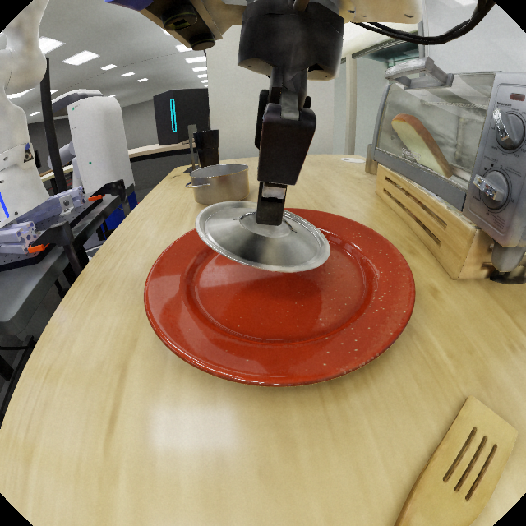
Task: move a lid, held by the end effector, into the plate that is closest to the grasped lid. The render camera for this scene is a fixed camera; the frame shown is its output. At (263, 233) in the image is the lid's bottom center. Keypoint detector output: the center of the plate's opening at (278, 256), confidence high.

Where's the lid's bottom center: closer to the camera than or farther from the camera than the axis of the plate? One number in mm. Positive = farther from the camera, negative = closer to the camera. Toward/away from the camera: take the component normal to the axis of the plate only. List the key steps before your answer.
Bottom at (263, 233), plate at (278, 256)
Gap along the axis ≈ 25.3 mm
Pushed straight in, it lands at (264, 257)
Its miss has a component of 0.2 px farther from the camera
Scale that way ≈ 0.58 px/mm
Offset = 0.2 / 0.58 = 0.3 mm
Answer: 0.3

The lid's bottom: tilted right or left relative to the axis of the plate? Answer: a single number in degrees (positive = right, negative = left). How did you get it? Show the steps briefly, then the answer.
Bottom at (263, 233)
10 mm back along its center line: (265, 223)
If it were straight, that would be at (262, 223)
The difference has a component of 3.2 px right
At about 1.15 px/mm, that's 3.2 / 1.15 = 2.8 mm
Its rear end leans asin(2.8 / 10) = 16° that way, so its bottom points left
Answer: -16

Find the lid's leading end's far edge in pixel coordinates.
(263, 210)

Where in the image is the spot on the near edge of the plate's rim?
(287, 374)

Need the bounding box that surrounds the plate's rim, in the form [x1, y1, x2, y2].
[150, 208, 407, 373]

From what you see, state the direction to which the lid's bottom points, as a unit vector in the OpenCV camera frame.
[-0.23, 0.80, 0.55]
